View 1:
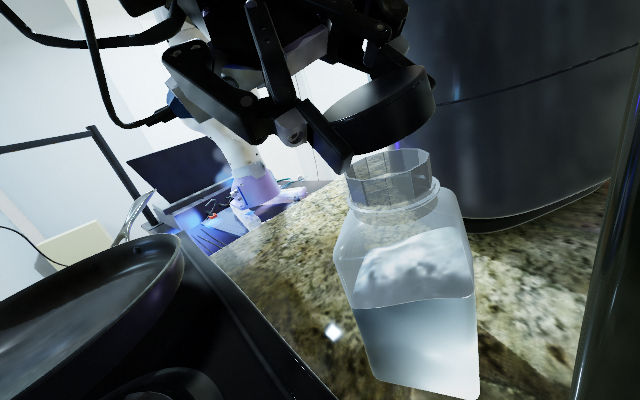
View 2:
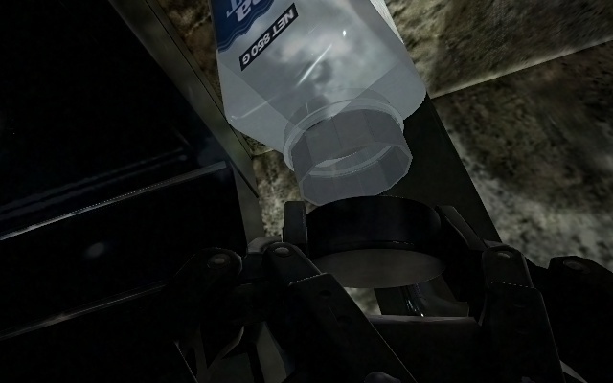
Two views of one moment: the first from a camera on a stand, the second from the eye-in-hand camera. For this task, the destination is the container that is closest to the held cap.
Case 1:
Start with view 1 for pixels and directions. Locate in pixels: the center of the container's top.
[383, 162]
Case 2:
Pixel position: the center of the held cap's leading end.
[380, 127]
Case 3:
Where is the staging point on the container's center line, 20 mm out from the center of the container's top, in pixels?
[376, 129]
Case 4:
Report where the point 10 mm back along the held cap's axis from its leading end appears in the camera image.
[373, 110]
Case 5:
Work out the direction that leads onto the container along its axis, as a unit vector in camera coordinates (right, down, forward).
[0.29, 0.88, 0.38]
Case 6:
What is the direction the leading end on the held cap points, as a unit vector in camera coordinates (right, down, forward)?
[0.47, 0.74, 0.47]
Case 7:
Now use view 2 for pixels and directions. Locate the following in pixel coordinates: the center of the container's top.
[355, 178]
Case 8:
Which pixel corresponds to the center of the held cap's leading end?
[369, 225]
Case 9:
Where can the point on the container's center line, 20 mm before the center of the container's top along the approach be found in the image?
[369, 220]
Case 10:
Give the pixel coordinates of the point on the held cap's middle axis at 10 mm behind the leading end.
[370, 249]
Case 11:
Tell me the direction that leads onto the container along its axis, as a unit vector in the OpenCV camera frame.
[-0.22, -0.85, 0.47]
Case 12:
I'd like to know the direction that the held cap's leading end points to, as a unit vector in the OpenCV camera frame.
[0.02, -0.89, 0.46]
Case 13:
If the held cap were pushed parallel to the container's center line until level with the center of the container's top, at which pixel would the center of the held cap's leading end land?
[354, 181]
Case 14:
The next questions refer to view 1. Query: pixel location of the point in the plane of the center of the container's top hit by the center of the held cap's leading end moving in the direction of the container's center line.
[387, 163]
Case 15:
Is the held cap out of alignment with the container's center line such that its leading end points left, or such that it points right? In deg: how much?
9 degrees right
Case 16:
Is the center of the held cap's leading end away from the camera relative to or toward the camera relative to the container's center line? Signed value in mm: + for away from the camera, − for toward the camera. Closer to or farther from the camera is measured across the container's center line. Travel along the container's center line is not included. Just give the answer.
-2.4
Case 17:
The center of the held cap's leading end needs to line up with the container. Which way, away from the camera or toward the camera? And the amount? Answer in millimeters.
2.4 mm away
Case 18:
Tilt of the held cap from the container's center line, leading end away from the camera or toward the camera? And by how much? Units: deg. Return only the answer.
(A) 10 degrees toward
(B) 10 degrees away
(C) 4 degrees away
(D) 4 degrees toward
B
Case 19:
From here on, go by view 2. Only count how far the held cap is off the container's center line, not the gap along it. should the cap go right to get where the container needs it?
yes
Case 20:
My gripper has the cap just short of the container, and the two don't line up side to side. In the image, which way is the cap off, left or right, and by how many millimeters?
Left, 0.8 mm
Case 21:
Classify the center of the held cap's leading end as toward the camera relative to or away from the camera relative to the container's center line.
away
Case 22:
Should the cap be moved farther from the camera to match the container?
No
